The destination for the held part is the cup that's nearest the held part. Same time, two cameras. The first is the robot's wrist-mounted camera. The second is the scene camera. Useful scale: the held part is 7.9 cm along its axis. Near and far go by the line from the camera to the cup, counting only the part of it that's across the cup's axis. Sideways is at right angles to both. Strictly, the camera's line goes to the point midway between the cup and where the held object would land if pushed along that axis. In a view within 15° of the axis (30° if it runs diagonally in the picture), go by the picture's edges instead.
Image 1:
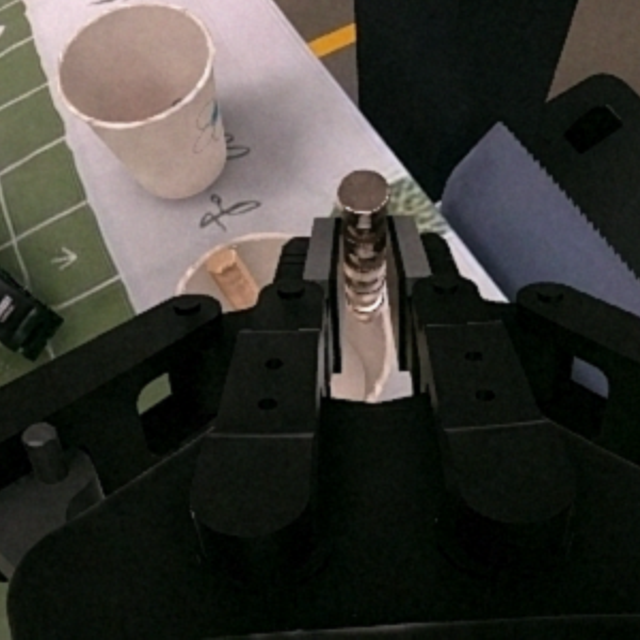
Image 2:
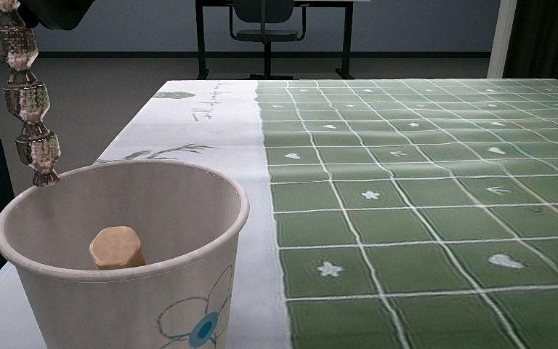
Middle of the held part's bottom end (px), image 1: (365, 312)
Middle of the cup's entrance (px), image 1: (274, 334)
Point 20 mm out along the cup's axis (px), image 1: (264, 315)
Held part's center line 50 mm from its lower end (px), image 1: (364, 248)
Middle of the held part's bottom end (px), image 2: (46, 182)
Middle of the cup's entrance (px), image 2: (132, 201)
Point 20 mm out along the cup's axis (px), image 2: (124, 139)
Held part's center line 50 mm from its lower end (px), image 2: (8, 18)
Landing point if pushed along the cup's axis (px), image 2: (48, 189)
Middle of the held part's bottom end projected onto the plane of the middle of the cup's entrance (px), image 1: (365, 315)
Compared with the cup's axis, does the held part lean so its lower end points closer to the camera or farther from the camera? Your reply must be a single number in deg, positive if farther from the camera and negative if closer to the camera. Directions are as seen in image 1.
-1
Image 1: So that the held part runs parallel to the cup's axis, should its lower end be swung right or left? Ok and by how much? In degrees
Right, 1°
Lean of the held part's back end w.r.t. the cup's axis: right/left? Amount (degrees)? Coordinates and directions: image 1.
Right, 1°
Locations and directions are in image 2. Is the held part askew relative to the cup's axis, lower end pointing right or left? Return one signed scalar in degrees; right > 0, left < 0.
+2
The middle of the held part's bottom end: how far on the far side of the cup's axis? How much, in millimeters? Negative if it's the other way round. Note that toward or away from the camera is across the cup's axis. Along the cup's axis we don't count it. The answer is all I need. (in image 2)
+20
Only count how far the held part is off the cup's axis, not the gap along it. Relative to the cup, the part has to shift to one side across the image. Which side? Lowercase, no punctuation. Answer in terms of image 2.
right
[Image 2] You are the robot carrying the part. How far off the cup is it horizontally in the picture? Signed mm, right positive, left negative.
-24 mm
